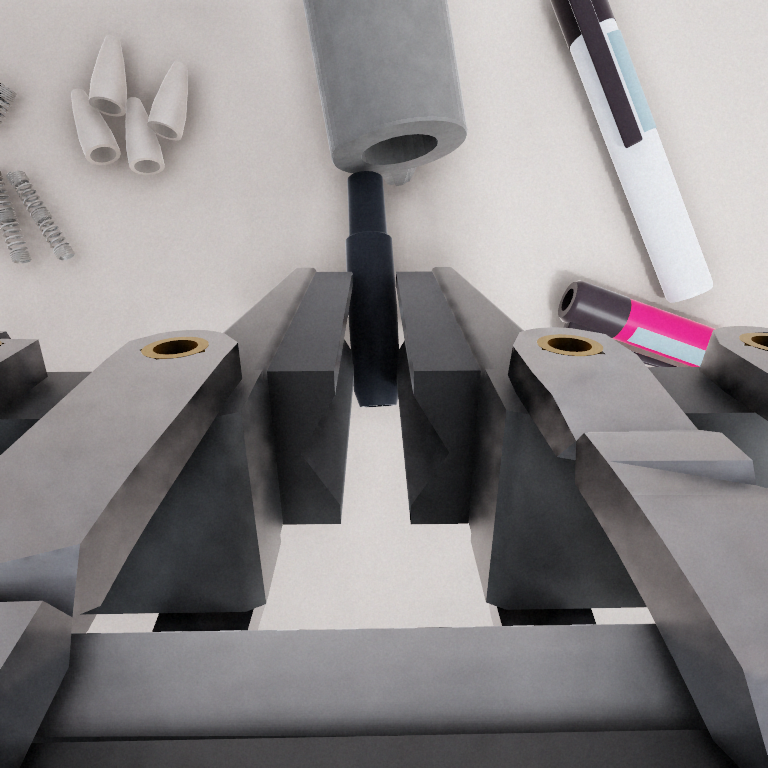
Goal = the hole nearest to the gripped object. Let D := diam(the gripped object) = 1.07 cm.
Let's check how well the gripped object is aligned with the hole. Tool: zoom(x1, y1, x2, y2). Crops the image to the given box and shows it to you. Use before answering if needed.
zoom(270, 90, 570, 390)
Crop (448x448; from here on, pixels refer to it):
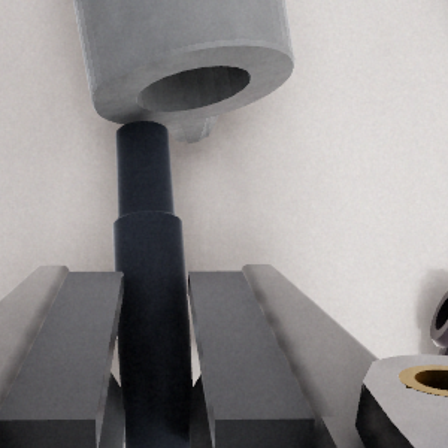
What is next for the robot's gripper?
Tilt the gripped object's tail end 6° to the right and 11° further from the camera, pivoting on its leading end. Move the gripped object 8.3 mm to the right and 7.6 mm nearer to the camera. Then guide it straight in.
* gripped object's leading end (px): (142, 134)
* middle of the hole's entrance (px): (193, 90)
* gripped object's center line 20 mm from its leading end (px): (149, 264)
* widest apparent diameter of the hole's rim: 117 px
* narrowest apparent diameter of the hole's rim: 39 px
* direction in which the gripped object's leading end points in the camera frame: [-0.06, -0.99, 0.09]
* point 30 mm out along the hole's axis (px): (229, 306)
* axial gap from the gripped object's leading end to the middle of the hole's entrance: 2.2 mm
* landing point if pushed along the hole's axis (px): (139, 119)
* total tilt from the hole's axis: 13°
